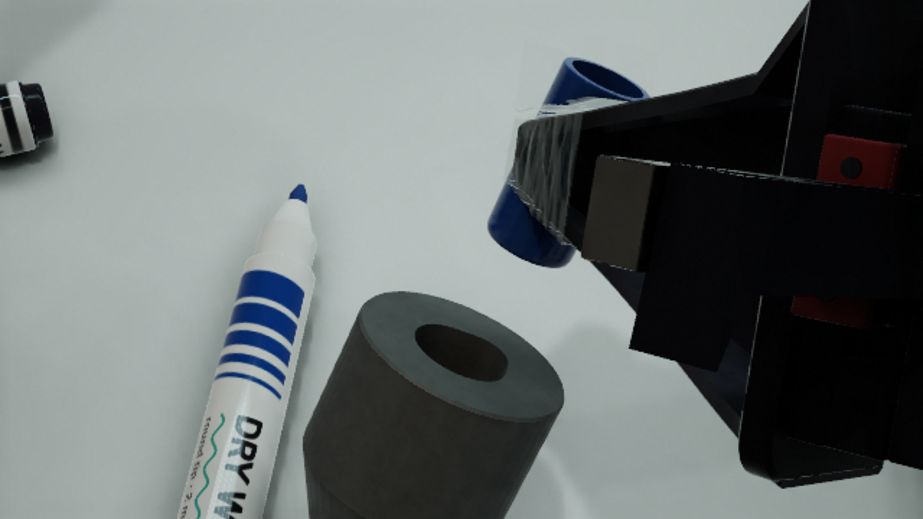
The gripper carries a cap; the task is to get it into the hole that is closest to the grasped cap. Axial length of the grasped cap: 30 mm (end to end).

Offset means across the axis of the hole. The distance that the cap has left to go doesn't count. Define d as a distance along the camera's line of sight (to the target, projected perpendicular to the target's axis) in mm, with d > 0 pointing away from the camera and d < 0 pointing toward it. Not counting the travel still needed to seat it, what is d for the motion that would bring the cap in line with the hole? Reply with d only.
-5.3
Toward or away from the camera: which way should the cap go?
Toward the camera
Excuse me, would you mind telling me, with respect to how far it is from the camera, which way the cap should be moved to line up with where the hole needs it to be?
Nearer the camera
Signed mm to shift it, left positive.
2.0 mm
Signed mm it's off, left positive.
-2.0 mm
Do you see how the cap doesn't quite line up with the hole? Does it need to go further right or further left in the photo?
It needs to go further left.
